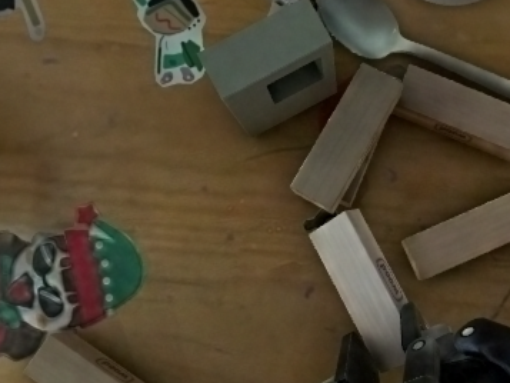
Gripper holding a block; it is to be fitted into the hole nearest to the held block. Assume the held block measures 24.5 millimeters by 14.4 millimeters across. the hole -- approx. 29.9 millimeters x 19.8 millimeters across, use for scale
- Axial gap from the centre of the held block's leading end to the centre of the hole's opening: 71.5 mm

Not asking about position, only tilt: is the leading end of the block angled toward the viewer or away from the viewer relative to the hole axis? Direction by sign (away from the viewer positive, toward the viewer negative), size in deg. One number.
1
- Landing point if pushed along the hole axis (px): (265, 97)
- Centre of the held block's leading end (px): (333, 221)
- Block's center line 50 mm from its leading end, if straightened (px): (382, 311)
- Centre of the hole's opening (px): (296, 81)

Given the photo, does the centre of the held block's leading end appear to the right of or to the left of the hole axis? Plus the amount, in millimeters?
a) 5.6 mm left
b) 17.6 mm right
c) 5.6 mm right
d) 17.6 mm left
d

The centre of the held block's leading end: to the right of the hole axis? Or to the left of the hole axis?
Left
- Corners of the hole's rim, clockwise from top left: (266, 85), (320, 56), (324, 78), (274, 104)

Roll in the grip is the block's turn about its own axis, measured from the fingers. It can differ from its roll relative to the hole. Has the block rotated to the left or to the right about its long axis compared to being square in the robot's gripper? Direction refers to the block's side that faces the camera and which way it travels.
Left
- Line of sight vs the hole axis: 62°

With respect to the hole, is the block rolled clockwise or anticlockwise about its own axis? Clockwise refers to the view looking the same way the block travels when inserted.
Anticlockwise

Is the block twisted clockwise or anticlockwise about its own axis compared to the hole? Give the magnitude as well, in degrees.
Anticlockwise, 31°
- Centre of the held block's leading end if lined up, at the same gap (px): (364, 204)
